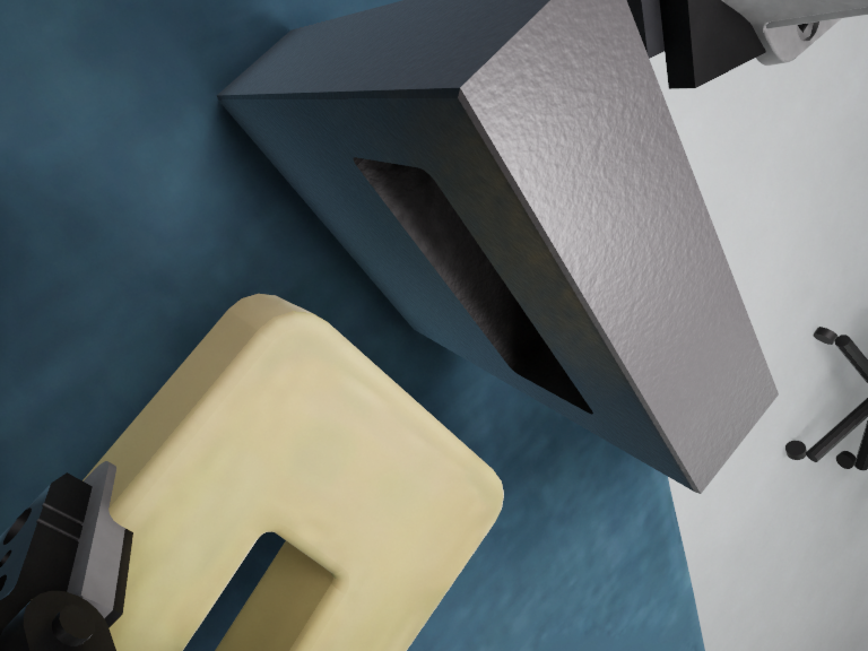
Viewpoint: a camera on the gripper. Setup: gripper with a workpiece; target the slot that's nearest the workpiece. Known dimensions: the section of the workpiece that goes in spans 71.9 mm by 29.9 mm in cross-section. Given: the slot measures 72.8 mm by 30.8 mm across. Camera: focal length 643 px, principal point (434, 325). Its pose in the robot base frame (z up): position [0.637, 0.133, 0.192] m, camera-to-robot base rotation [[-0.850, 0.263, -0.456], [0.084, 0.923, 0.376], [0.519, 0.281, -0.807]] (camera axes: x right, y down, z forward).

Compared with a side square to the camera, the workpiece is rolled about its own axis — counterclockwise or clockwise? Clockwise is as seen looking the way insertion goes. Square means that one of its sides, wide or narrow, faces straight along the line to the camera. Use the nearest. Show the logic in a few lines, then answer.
Across its leading end, its midline runs from (289, 297) to (475, 460)
Square to the camera, that would run from (282, 299) to (502, 475)
So it's rolled about 30° clockwise
Final answer: clockwise
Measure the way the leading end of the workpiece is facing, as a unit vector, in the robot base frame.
[-0.81, -0.58, -0.05]
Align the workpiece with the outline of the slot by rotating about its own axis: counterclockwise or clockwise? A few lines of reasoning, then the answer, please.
Across its leading end, its midline runs from (289, 297) to (475, 460)
Matched to the slot, that would run from (296, 300) to (467, 455)
So it's rolled about 7° counterclockwise
Final answer: clockwise
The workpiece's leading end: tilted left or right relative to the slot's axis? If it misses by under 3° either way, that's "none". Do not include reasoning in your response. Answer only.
left
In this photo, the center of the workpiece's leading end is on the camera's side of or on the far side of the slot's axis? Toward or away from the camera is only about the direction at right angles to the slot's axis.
far side
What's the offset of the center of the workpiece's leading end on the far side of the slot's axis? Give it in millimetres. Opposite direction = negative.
+10.4
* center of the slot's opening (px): (480, 294)
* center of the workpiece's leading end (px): (392, 387)
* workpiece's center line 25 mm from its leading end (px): (319, 478)
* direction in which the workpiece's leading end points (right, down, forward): [0.61, -0.76, 0.20]
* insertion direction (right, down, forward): [0.67, -0.71, 0.18]
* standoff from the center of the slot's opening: 26.7 mm
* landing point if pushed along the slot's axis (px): (471, 302)
